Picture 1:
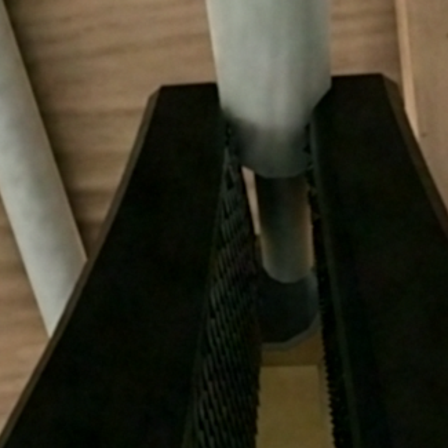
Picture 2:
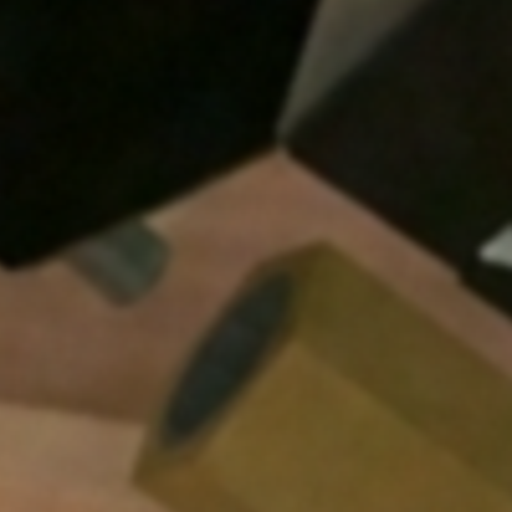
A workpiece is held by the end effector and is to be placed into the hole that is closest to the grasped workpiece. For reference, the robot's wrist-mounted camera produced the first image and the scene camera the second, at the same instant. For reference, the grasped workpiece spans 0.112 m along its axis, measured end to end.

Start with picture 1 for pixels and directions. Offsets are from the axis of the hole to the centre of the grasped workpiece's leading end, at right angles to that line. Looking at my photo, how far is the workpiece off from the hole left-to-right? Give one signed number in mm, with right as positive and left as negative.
+2 mm

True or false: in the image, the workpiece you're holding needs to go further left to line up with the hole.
True

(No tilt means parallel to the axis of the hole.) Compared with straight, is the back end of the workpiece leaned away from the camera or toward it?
Toward the camera

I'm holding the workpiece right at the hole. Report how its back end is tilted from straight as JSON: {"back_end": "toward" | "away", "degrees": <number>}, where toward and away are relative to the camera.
{"back_end": "toward", "degrees": 6}
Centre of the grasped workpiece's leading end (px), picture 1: (288,261)
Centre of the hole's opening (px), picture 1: (270,296)
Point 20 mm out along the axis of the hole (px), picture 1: (257,175)
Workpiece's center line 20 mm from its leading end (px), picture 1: (279,148)
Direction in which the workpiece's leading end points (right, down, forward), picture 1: [0.06, 0.61, 0.79]
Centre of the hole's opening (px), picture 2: (224,360)
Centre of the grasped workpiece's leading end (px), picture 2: (144,278)
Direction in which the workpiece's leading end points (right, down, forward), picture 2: [0.71, 0.61, 0.34]
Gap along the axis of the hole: 6 mm
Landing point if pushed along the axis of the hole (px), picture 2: (229,339)
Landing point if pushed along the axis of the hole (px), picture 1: (290,293)
